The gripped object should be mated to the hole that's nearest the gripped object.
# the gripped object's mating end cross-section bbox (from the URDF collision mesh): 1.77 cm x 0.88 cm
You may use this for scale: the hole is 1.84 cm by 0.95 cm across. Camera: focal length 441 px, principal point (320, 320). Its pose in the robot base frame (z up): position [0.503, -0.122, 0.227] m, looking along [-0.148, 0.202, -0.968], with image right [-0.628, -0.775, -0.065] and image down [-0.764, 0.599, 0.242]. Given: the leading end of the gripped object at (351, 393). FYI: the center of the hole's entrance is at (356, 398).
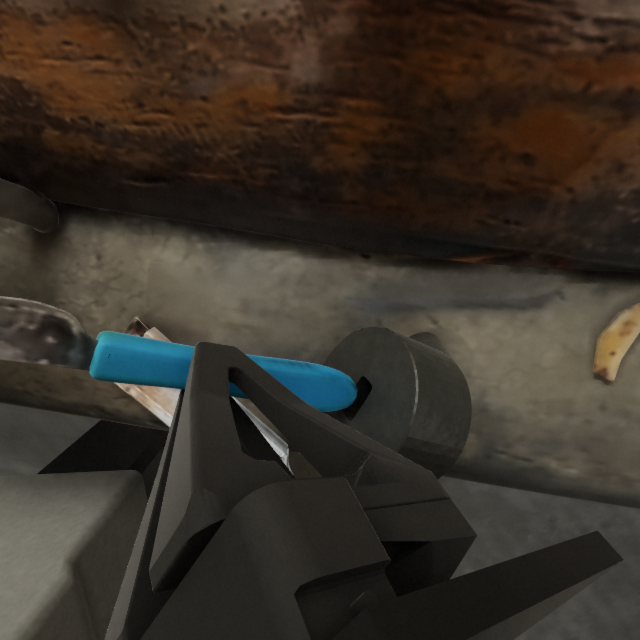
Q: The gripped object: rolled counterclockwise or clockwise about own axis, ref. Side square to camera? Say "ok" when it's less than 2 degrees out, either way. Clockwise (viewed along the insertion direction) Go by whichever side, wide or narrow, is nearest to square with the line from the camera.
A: clockwise

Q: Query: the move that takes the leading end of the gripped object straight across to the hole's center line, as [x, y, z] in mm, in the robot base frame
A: [-1.2, 0.1, 1.8]

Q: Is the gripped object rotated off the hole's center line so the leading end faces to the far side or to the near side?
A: far side

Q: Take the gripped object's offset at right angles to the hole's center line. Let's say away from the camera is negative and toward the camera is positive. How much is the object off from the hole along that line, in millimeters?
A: -1.7 mm

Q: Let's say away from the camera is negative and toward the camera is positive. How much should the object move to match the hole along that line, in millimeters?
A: +1.7 mm

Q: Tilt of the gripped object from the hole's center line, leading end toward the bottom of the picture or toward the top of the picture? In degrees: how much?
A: 5.8 degrees up

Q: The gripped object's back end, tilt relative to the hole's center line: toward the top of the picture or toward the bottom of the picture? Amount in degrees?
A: 5.8 degrees down

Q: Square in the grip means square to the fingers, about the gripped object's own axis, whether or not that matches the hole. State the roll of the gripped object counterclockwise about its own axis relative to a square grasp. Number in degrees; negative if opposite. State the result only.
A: 9.7

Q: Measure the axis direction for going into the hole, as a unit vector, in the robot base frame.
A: [-0.80, -0.30, -0.51]

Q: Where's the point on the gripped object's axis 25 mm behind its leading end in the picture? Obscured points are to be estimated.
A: (304, 386)

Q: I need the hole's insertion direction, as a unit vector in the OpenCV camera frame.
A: [0.77, 0.31, 0.56]

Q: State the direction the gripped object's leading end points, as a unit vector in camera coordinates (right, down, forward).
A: [0.78, 0.21, 0.60]

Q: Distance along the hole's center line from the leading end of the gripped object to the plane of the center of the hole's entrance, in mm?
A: 1.8 mm

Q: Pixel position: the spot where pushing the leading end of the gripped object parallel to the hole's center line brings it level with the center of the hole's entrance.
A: (355, 394)
